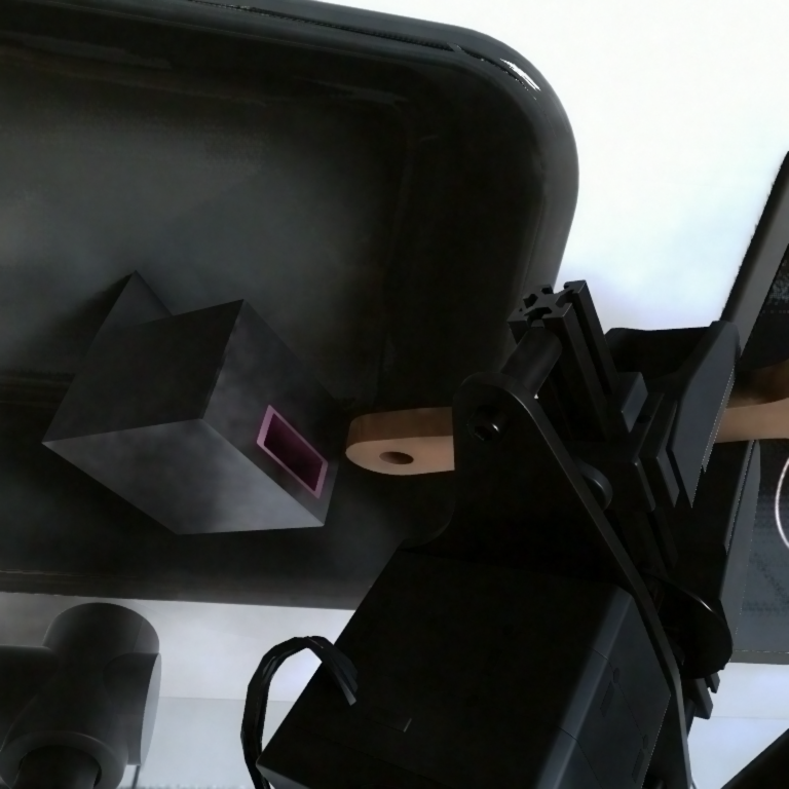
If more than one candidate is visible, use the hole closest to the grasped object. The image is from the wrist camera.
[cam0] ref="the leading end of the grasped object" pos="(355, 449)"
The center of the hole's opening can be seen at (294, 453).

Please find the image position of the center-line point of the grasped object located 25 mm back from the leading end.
(437, 439)
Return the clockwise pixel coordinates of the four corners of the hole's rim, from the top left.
(273, 412), (323, 461), (314, 492), (263, 444)
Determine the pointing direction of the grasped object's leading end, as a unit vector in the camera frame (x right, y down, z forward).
[-0.84, 0.13, 0.52]
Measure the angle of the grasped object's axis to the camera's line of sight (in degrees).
55.1
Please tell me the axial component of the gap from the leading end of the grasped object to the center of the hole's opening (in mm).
10
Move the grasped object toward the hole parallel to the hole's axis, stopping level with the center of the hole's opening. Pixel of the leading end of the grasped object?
(324, 452)
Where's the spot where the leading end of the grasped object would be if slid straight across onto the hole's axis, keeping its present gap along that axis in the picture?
(326, 449)
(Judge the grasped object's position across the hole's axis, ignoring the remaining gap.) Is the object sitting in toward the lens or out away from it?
out
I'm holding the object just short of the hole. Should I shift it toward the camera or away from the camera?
I should shift it toward the camera.
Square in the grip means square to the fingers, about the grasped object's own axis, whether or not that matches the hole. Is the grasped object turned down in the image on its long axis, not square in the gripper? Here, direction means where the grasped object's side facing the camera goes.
Yes
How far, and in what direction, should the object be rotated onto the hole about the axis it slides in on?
7.8 degrees clockwise
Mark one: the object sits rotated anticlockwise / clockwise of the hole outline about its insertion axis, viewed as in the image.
anticlockwise
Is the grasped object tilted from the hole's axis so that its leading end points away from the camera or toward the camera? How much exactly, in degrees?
3.8° away
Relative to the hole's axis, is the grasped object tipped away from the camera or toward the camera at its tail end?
Toward
